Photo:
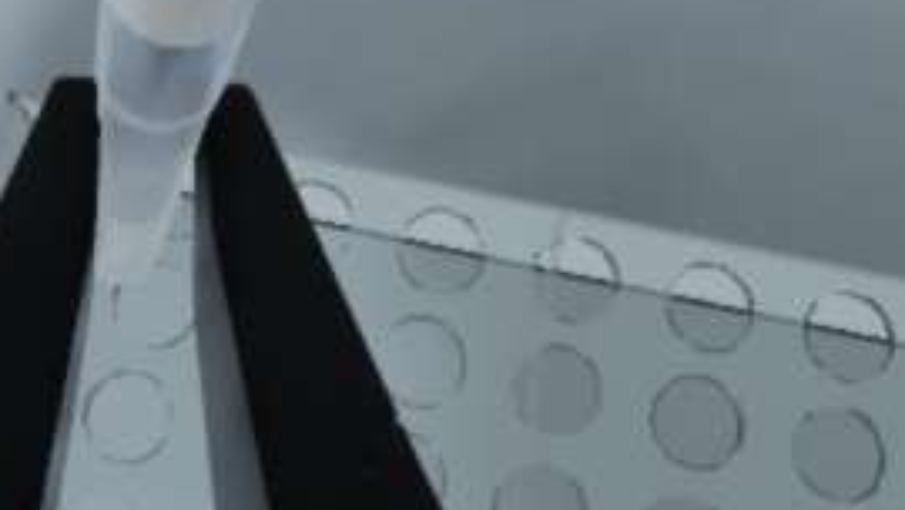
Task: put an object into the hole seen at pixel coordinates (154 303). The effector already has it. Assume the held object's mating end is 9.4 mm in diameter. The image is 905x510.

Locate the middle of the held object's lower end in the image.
(122, 249)
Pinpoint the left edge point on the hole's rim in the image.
(112, 303)
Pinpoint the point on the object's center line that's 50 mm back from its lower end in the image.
(139, 168)
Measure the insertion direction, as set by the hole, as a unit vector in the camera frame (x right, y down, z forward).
[0.05, 0.35, 0.94]
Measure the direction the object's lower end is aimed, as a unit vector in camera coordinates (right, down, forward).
[-0.14, 0.34, 0.93]
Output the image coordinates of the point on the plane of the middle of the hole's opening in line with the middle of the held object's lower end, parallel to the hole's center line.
(136, 266)
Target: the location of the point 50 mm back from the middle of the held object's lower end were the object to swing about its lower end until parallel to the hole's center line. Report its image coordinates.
(45, 161)
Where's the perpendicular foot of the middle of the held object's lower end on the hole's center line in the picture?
(141, 289)
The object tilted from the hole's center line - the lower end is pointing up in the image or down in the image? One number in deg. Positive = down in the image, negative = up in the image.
-1
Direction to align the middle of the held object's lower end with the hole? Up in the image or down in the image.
Down
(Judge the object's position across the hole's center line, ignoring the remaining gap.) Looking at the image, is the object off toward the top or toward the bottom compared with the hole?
It's off toward the top of the image.
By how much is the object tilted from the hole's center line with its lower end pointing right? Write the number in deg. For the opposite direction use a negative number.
-11
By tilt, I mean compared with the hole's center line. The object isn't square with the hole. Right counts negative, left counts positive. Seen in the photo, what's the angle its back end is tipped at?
-11°
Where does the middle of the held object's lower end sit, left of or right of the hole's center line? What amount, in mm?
Left, 2.7 mm
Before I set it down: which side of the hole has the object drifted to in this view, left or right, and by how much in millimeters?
Left, 2.7 millimeters
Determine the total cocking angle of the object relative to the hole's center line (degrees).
11°
